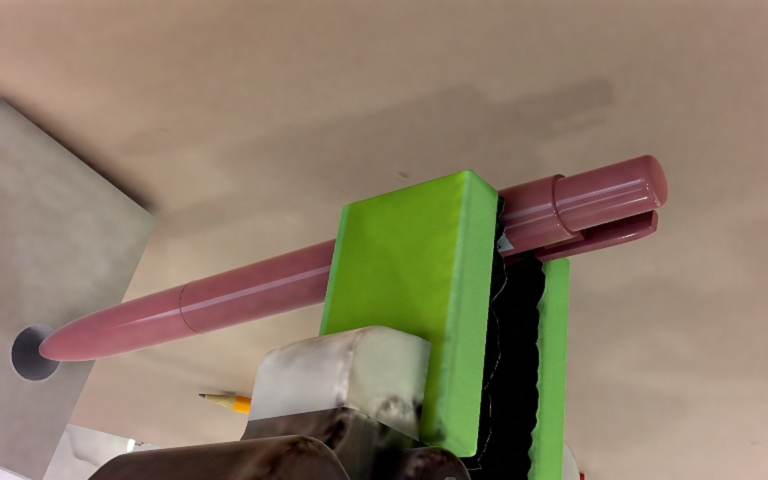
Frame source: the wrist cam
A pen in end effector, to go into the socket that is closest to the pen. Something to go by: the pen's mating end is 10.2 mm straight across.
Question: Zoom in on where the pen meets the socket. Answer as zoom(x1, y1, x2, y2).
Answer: zoom(0, 230, 220, 450)
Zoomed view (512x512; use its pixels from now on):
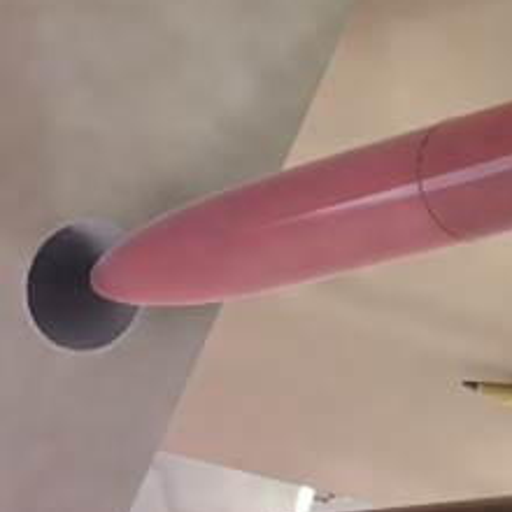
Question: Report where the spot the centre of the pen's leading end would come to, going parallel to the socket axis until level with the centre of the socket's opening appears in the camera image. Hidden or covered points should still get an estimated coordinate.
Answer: [70, 280]
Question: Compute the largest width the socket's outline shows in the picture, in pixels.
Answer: 129 px
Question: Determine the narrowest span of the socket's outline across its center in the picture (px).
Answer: 115 px
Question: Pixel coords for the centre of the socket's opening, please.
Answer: [86, 286]
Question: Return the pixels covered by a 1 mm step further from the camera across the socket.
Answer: 9.1
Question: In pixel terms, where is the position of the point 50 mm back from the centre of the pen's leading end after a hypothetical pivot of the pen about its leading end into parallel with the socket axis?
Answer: [455, 270]
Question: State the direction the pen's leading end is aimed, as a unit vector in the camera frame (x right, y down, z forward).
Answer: [-0.78, 0.23, 0.59]
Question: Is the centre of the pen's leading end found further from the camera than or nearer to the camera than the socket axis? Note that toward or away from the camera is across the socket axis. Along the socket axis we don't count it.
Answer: Nearer
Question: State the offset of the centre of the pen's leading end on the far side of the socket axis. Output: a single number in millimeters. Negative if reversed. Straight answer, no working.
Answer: -1.7
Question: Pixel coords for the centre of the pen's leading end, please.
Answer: [104, 279]
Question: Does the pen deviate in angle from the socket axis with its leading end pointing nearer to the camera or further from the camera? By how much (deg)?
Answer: Further, 3 deg
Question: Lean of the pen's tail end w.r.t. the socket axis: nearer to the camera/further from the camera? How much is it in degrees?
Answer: Nearer, 3 deg
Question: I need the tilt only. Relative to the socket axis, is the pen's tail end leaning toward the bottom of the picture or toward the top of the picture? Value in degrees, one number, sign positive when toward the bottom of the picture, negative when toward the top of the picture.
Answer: -8
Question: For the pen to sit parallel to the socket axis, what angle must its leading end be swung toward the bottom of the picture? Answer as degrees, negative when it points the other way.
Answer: -8
